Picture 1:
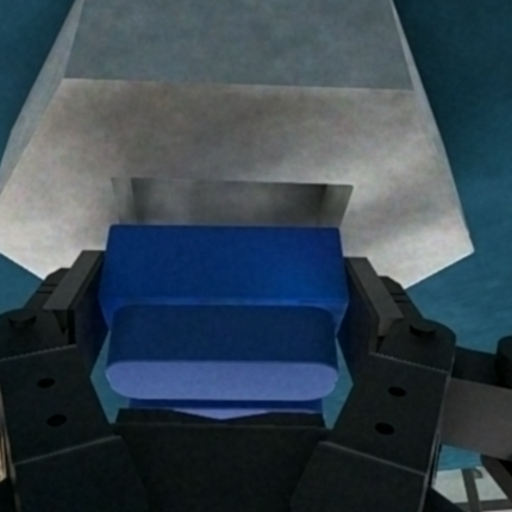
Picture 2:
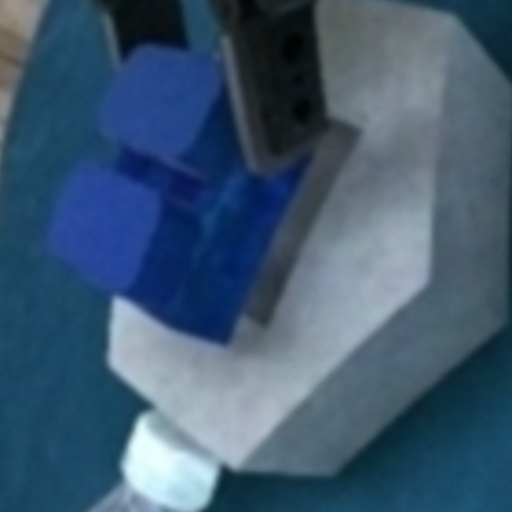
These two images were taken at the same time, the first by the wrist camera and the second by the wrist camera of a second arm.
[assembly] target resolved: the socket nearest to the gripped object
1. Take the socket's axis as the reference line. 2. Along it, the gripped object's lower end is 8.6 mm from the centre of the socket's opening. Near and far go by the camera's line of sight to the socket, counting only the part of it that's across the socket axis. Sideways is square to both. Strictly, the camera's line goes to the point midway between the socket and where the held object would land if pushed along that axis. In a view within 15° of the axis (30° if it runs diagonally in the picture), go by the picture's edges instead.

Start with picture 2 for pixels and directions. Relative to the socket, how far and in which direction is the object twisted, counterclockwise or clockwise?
It's twisted 2.1° counterclockwise.
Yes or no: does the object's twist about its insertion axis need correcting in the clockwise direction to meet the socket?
Yes
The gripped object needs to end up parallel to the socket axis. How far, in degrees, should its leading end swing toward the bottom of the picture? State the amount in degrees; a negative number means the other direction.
-1.1
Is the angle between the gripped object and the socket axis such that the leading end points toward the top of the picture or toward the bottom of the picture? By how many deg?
1.1° down
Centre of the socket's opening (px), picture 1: (228, 246)
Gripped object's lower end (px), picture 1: (224, 281)
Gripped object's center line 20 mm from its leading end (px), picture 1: (223, 344)
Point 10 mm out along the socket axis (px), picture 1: (228, 275)
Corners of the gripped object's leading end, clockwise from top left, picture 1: (109, 221), (340, 224), (313, 327), (137, 325)
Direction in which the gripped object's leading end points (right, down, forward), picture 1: [0.01, -0.78, 0.63]
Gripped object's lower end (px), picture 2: (217, 205)
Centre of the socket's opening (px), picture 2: (248, 195)
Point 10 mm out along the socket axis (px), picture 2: (225, 183)
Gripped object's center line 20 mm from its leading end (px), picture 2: (168, 180)
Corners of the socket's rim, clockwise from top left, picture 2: (247, 72), (372, 113), (261, 343), (151, 270)
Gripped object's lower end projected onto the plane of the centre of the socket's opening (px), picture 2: (236, 215)
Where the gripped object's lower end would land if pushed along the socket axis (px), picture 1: (225, 257)
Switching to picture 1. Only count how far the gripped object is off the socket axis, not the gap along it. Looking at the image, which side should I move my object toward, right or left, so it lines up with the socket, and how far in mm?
Right, 1.0 mm
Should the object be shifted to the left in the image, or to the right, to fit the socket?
It should be shifted to the right.
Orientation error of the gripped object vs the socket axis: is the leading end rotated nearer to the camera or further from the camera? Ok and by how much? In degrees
1.2° further
